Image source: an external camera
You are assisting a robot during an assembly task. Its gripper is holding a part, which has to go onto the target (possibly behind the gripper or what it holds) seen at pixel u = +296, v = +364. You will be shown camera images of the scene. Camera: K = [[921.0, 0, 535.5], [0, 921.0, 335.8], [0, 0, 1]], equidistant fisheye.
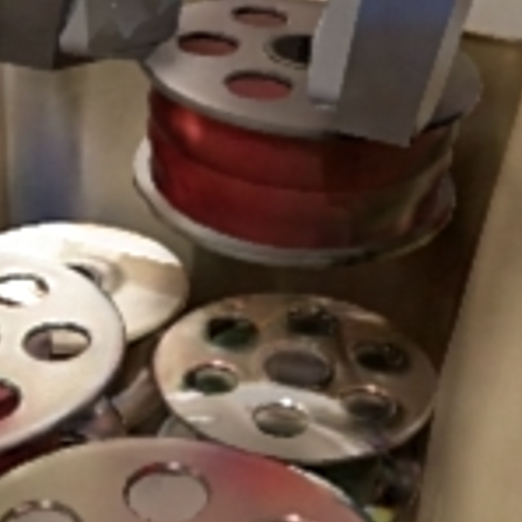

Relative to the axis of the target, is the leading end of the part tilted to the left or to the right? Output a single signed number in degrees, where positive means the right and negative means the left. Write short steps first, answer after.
Leading end at (294, 176)
10 mm back along its center line: (309, 63)
If it were straight, that would be at (309, 58)
The difference has a component of 1.1 px to the right
At about 12.96 px/mm, that's 1.1 / 12.96 = 0.1 mm
Its top leans asin(0.1 / 10) = 1° that way, so its leading end points to the left
Answer: -1

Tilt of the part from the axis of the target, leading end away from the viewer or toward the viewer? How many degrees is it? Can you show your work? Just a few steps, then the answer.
If it were straight, the part would be seen about 67° from end-on
It's seen about 61° from end-on
Its top leans 67 - 61 = 6° toward the viewer, so its leading end points away from the viewer
Answer: Away, 6°
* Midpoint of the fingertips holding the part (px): (230, 69)
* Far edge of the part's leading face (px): (305, 107)
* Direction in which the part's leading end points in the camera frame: [-0.24, 0.77, 0.59]
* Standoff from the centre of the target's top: 17.6 mm
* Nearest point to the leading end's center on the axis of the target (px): (316, 184)
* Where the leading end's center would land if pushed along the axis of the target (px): (276, 356)
